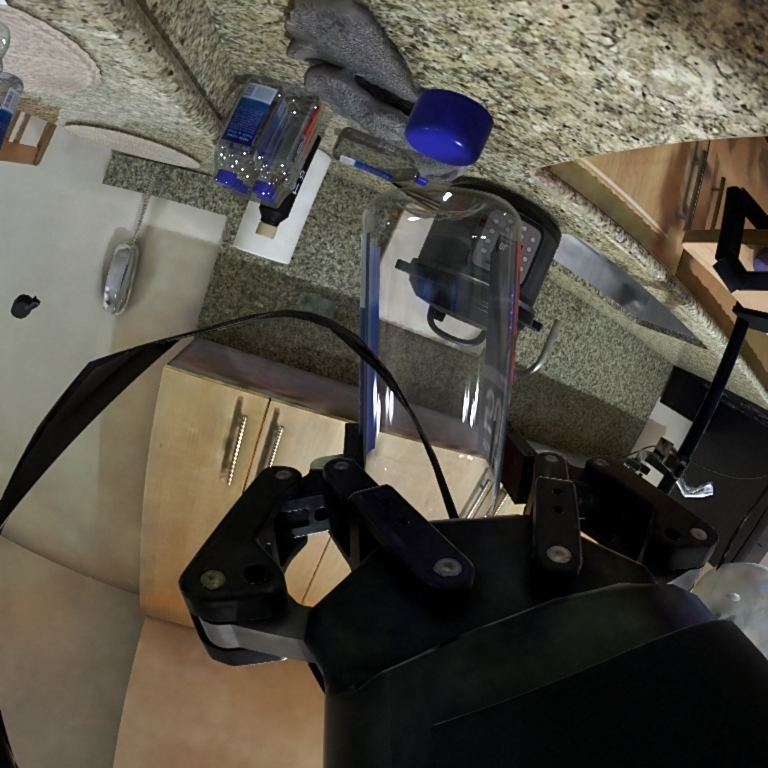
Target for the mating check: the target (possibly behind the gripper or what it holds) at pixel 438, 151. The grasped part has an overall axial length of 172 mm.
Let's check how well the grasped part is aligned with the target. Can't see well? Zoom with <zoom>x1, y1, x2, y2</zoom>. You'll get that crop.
<zoom>260, 20, 590, 350</zoom>
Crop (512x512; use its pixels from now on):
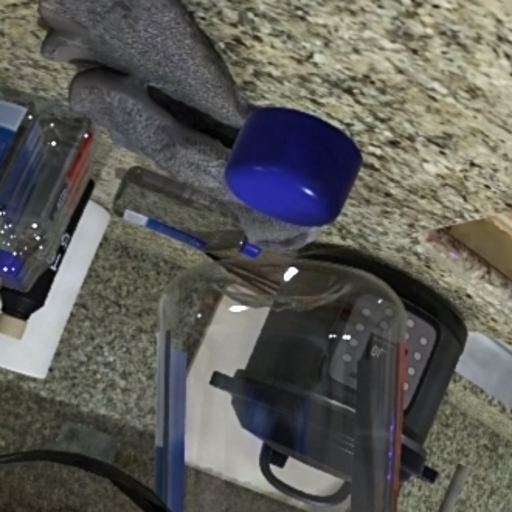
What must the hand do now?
Swing the grasped part's rear end 21° left, pivoting on its leading end. Move the grasped part 8.3 mm left and 13.1 mm towards the camera. Then guide it straight on.
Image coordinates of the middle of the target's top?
(276, 204)
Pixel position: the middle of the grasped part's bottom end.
(279, 279)
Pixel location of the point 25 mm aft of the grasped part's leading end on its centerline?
(277, 371)
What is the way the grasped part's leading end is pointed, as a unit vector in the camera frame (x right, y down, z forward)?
[0.02, -0.97, -0.24]
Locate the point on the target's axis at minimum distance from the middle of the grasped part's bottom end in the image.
(254, 255)
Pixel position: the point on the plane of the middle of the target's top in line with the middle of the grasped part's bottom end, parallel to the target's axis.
(300, 231)
